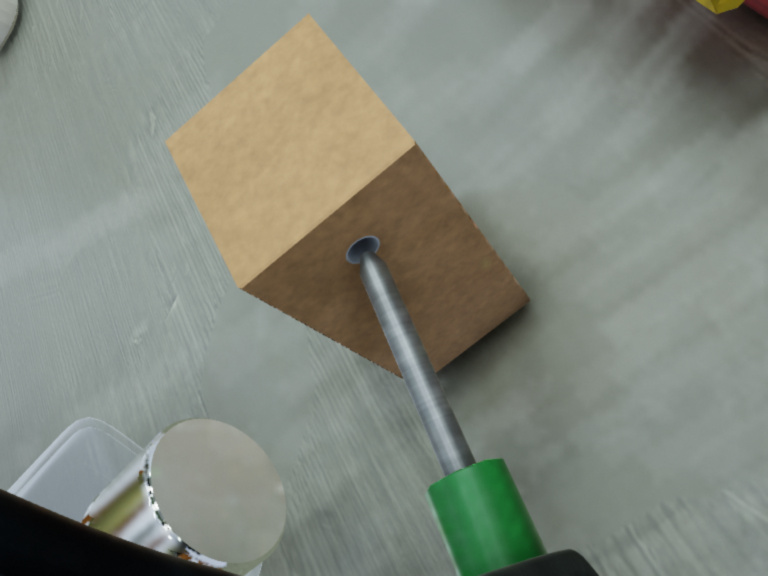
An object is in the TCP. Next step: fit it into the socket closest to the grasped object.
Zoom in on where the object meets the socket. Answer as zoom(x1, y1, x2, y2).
zoom(290, 230, 450, 390)
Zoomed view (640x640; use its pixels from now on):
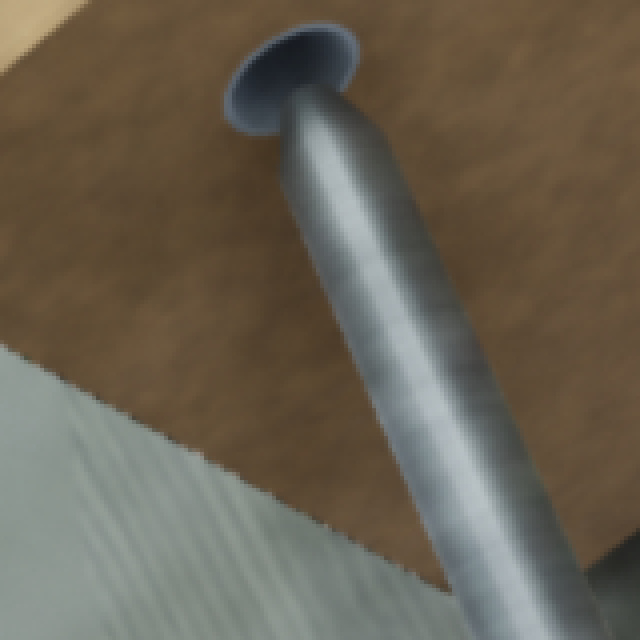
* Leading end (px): [305, 96]
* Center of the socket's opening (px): [292, 80]
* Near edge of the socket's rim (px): [269, 46]
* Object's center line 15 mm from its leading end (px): [412, 340]
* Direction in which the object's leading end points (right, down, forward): [-0.36, -0.82, 0.44]
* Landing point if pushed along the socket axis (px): [295, 81]
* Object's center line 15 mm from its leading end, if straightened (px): [447, 307]
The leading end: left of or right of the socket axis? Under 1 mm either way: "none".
none
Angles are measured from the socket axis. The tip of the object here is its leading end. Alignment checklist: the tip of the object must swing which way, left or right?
left
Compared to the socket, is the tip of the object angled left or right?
Right.
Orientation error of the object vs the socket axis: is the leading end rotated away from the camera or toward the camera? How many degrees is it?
Toward, 5°
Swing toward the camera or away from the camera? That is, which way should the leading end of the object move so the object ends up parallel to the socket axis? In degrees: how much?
Away, 5°
